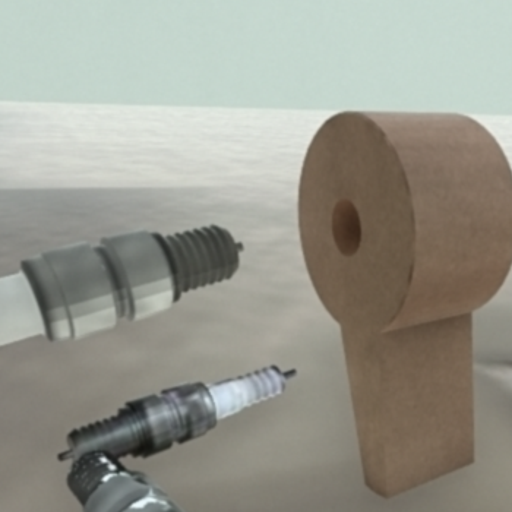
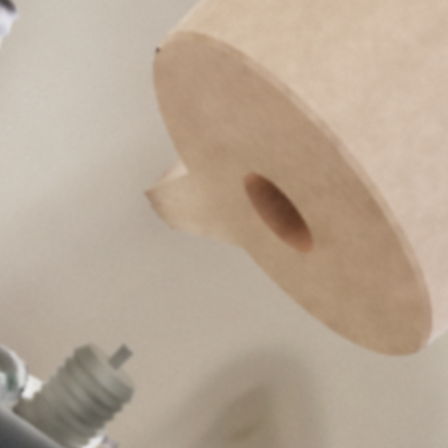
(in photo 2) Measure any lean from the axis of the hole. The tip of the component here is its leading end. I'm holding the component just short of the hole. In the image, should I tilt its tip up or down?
Down
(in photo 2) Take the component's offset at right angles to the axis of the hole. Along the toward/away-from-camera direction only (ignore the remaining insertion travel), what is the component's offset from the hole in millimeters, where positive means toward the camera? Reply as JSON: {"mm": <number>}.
{"mm": -1.6}
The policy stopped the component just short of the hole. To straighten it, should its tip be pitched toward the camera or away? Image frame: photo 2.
Its tip should be pitched away from the camera.
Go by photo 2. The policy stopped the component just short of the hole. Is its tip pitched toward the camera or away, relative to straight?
Its tip is pitched toward the camera.
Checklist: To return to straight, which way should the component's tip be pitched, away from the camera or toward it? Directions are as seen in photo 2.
The tip should be pitched 9° away from the camera.
